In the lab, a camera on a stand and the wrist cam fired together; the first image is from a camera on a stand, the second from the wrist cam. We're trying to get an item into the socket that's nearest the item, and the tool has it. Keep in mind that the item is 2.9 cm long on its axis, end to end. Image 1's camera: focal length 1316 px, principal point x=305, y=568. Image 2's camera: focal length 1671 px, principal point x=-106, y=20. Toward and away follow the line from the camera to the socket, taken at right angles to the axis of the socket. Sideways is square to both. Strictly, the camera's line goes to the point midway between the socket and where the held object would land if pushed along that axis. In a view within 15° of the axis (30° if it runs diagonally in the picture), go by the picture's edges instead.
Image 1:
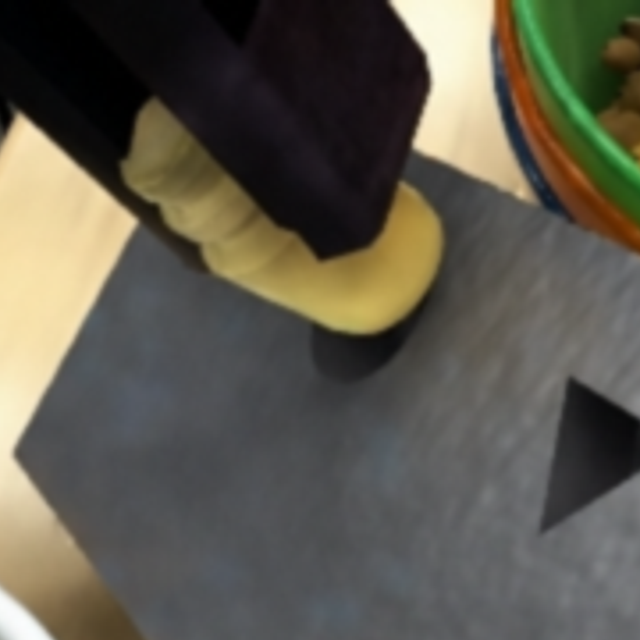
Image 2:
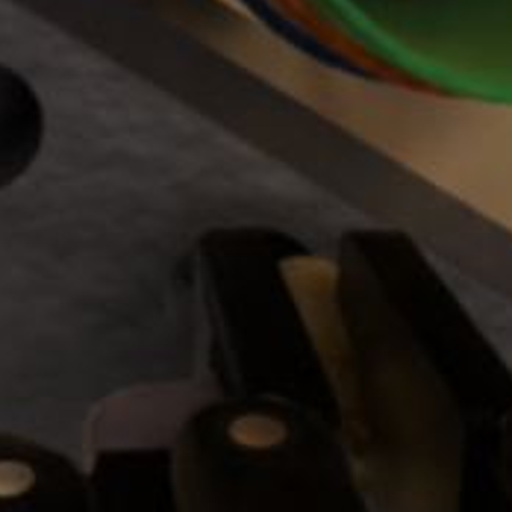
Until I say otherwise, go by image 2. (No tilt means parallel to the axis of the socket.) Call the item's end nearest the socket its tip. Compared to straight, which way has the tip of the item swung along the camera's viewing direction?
Toward the camera
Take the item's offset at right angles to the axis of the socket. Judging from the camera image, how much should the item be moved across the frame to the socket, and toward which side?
5 mm toward the left
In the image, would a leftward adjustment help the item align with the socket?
Yes
